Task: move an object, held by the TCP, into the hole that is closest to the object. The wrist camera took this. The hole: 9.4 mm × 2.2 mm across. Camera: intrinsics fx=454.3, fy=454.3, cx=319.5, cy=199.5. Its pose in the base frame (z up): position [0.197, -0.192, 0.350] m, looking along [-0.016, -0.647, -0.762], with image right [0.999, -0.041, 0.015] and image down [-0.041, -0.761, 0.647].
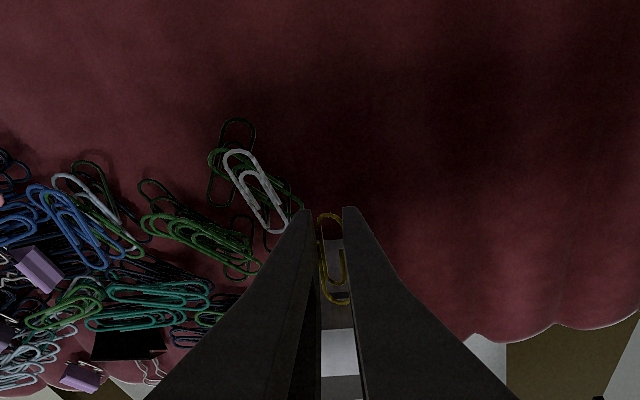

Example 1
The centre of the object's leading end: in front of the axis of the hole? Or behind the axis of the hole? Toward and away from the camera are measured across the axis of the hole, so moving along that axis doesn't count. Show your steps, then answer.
Leading end at [339, 304], hole at [345, 294]
Gap along the axis ≈ 0.7 mm
Pushed straight in, it lands at [339, 305]
Its miss has a component of 10.1 px toward the viewer
Scale that way ≈ 3.13 px/mm
Offset = 10.1 / 3.13 = 3.2 mm
Answer: in front
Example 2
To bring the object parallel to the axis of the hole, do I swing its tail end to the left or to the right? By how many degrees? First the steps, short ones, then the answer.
Leading end at [339, 304]
20 mm back along its center line: [331, 245]
If it were straight, that would be at [333, 250]
The difference has a component of 1.2 px to the left
At about 4.34 px/mm, that's 1.2 / 4.34 = 0.3 mm
Its tail end leans asin(0.3 / 20) = 1° that way, so its leading end points to the right
Answer: right, 1 degree
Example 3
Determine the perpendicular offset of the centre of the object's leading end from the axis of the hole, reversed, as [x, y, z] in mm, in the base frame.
[1.8, 0.1, -3.3]
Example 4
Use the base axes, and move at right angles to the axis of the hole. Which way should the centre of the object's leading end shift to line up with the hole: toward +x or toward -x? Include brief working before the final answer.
Move to the right ≈ 1.9 mm, along [1.00, 0.05, -0.03]
Move away from the viewer ≈ 3.2 mm, along [-0.03, 0.00, -1.00]
x: 1.9 × 1.0 + 3.2 × -0.03 = 1.8 mm
Answer: +x
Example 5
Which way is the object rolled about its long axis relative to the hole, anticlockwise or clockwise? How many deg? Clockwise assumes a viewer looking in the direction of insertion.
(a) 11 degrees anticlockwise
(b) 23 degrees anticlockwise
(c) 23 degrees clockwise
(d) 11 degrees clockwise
c
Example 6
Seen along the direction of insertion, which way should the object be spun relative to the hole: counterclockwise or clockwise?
It should be spun counterclockwise.
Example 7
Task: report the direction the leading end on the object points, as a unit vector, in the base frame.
[0.07, -0.99, 0.09]
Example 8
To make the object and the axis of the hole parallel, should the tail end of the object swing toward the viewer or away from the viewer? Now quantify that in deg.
toward, 5 degrees
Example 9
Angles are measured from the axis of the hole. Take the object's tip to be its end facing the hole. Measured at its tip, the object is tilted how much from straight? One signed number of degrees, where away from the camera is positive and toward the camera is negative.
-5°
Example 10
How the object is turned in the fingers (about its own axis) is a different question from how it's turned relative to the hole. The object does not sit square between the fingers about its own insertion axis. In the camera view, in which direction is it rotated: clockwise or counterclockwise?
Clockwise
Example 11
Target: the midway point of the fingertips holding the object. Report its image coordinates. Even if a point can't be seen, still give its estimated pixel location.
[329, 227]
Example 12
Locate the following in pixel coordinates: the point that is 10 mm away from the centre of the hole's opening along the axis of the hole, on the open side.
[343, 270]
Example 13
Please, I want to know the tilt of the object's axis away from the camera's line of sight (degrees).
42 degrees
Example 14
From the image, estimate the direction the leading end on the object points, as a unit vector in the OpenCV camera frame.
[0.11, 0.81, 0.57]
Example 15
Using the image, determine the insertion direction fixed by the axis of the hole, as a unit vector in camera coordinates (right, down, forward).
[0.10, 0.76, 0.65]
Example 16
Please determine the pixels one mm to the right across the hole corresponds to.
3.8
